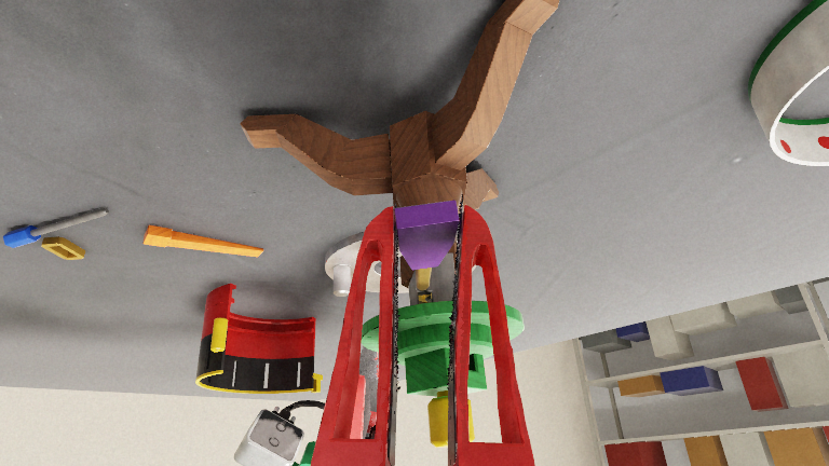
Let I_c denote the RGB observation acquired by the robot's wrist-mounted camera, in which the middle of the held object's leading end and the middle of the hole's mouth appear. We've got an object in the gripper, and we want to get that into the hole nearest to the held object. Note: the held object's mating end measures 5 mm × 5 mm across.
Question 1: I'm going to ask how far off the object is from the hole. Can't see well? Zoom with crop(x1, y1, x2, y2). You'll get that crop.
crop(380, 220, 490, 330)
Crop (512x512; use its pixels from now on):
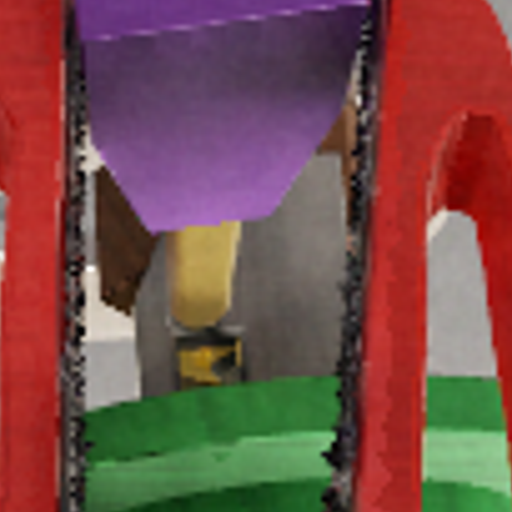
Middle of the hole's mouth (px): (210, 363)
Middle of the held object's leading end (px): (196, 301)
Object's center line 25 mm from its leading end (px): (202, 220)
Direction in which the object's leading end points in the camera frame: [0.00, 0.34, 0.94]
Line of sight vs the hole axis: 19°
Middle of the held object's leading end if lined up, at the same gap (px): (214, 324)
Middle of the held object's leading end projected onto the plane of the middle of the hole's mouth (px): (194, 340)
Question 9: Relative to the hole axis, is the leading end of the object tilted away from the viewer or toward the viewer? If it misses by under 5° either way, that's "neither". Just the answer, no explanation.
Away
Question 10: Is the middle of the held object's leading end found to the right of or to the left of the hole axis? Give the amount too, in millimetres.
2 mm left
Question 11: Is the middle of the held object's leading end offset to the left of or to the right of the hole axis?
Left
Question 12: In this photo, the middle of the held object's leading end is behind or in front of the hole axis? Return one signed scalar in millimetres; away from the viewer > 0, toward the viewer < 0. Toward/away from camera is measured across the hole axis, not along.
2
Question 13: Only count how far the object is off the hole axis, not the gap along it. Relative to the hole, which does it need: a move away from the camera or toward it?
toward
